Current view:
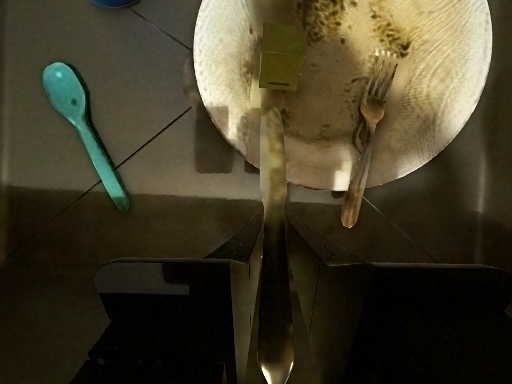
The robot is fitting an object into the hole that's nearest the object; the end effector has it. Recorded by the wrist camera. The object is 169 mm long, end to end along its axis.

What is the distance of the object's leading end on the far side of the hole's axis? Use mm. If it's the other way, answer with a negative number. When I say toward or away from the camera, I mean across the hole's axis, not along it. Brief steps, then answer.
Leading end at (271, 105), hole at (278, 83)
Gap along the axis ≈ 23.8 mm
Pushed straight in, it lands at (271, 86)
Its miss has a component of 1.6 px away from the camera
Scale that way ≈ 1.09 px/mm
Offset = 1.6 / 1.09 = 1.5 mm
Final answer: 1.5
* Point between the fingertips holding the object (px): (271, 222)
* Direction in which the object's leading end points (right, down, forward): [0.03, -0.91, 0.41]
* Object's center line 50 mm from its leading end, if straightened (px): (271, 156)
